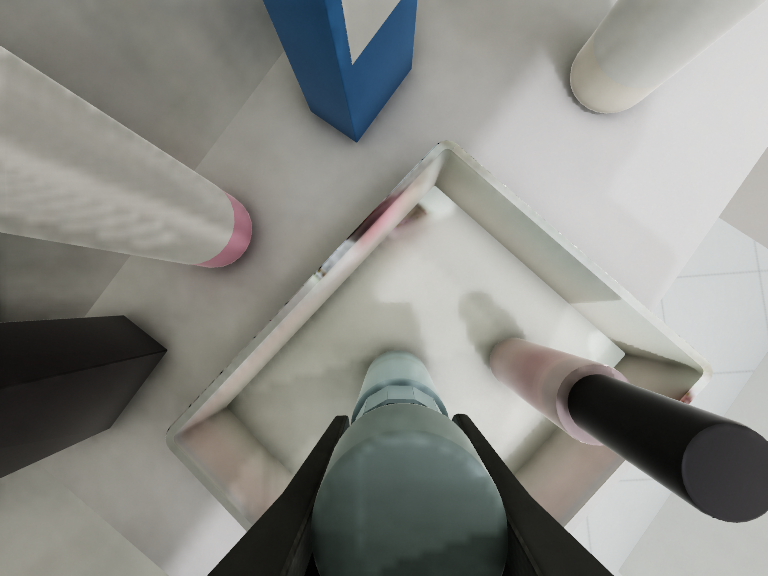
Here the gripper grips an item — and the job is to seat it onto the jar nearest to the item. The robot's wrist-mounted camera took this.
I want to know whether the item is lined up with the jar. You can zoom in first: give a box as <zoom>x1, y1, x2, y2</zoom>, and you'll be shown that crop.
<zoom>230, 256, 550, 576</zoom>
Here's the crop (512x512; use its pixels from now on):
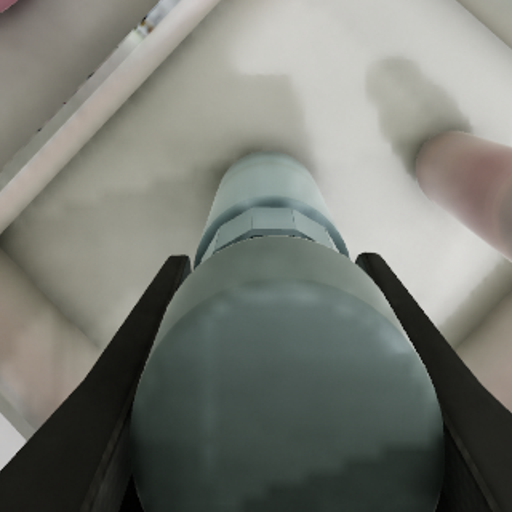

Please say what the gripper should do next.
Shift the item 0.0024 m away from the camera. Then push it straight on.
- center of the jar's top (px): [274, 313]
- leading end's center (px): [278, 356]
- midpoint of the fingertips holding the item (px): [272, 269]
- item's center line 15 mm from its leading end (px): [285, 443]
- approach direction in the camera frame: [0.03, 0.05, 1.00]
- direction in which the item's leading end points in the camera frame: [0.03, 0.05, 1.00]

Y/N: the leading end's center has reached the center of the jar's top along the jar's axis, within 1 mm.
no
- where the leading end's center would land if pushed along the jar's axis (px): [275, 302]
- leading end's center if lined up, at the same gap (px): [278, 371]
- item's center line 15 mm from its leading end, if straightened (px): [284, 443]
